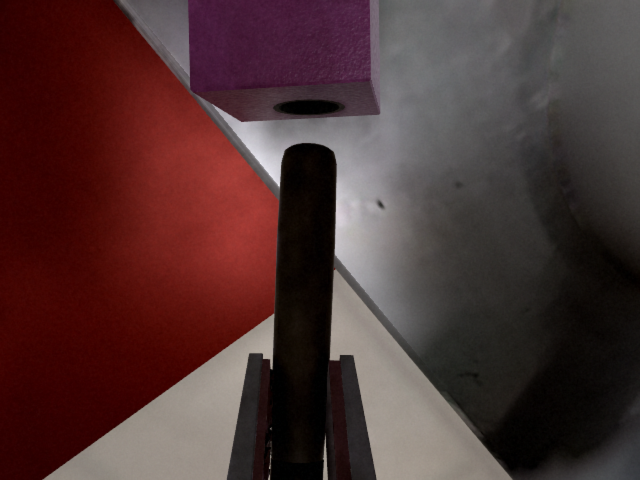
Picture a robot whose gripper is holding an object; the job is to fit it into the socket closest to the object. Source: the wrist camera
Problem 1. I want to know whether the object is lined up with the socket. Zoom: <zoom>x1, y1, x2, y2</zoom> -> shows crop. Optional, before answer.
<zoom>180, 40, 490, 350</zoom>
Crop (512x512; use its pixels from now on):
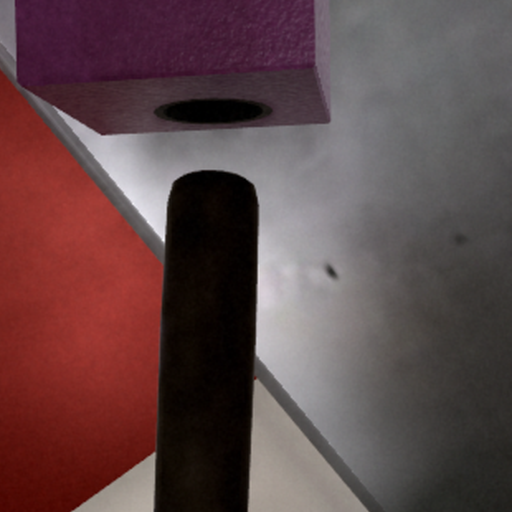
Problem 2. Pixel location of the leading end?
(214, 181)
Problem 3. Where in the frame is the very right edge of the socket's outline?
(263, 111)
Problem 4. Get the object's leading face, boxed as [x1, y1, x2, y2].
[171, 167, 256, 195]
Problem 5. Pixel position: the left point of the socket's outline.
(162, 112)
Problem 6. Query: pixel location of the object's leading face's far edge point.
(213, 195)
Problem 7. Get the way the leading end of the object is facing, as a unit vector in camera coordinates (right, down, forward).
[0.03, -0.98, 0.17]
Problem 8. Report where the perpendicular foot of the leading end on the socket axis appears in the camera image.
(214, 179)
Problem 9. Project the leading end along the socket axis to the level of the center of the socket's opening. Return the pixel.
(212, 116)
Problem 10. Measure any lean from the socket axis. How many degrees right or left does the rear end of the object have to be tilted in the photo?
3° right.
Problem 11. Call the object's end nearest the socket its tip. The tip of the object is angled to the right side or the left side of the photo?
It is angled to the right side.
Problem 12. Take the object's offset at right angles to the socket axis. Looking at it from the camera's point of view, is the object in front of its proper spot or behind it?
behind
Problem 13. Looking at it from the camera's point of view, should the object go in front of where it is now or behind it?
front
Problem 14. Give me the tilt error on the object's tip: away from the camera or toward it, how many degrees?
Away from the camera, 11°
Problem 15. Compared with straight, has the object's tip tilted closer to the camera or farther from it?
Farther from the camera.
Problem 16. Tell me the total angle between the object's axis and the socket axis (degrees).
12 degrees
